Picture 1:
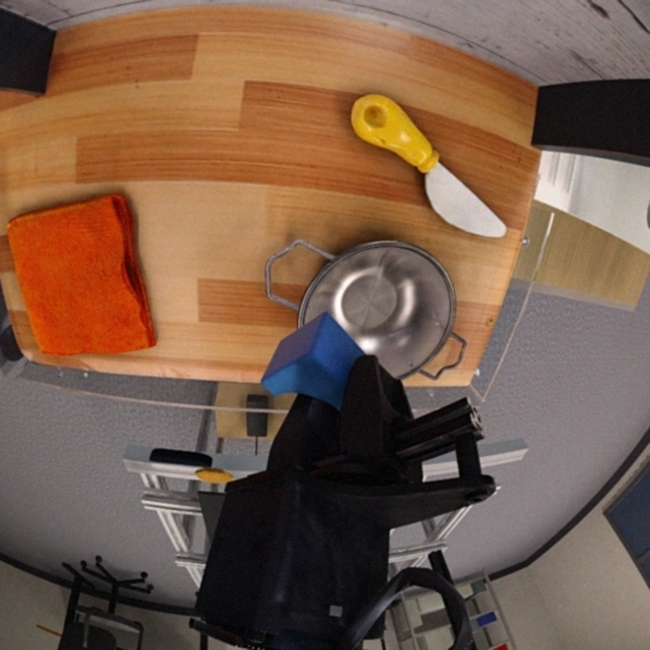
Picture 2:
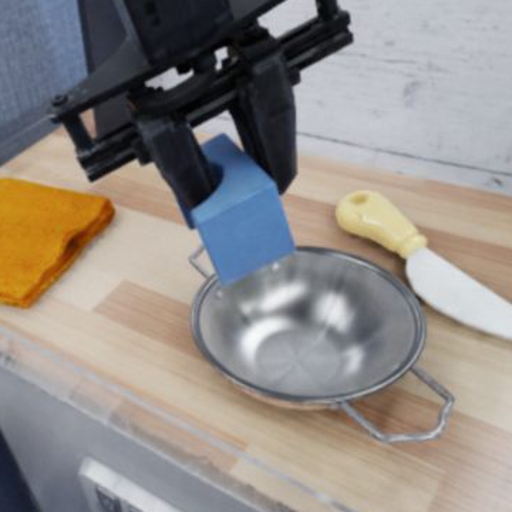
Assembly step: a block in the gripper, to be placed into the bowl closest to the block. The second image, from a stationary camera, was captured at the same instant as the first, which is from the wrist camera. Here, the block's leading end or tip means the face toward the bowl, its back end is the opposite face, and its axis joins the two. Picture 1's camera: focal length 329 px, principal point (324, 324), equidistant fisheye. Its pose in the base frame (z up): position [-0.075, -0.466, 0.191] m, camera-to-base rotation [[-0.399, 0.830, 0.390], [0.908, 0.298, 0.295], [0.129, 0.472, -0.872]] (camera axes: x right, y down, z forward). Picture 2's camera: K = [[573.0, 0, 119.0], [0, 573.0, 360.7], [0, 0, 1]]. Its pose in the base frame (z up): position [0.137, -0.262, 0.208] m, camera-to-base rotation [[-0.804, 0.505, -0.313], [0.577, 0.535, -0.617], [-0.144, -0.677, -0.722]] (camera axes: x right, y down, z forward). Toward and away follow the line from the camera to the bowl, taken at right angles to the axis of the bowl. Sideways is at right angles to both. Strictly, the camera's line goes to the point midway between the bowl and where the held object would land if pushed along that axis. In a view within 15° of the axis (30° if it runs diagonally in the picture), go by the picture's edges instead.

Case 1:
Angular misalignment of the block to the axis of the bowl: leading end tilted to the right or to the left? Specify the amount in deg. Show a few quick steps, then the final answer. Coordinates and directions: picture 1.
Leading end at (342, 369)
30 mm back along its center line: (332, 415)
If it were straight, that would be at (355, 412)
The difference has a component of 22.9 px to the left
At about 2.44 px/mm, that's 22.9 / 2.44 = 9.4 mm
Its back end leans asin(9.4 / 30) = 18° that way, so its leading end points to the right
Final answer: 18 deg right
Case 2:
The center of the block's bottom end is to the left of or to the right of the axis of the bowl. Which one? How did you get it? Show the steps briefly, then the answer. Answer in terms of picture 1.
Leading end at (342, 369), bowl at (382, 323)
Gap along the axis ≈ 36.5 mm
Pushed straight in, it lands at (331, 331)
Its miss has a component of 49.6 px to the left
Scale that way ≈ 1.74 px/mm
Offset = 49.6 / 1.74 = 28.5 mm
Final answer: Left
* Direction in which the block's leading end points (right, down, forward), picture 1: [0.18, -0.54, 0.82]
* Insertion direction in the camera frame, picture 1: [-0.13, -0.47, 0.87]
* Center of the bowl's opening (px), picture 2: (302, 314)
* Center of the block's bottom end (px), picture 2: (235, 236)
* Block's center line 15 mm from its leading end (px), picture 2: (223, 205)
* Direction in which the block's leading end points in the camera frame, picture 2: [0.44, 0.68, 0.59]
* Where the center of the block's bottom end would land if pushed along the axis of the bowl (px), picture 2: (235, 303)
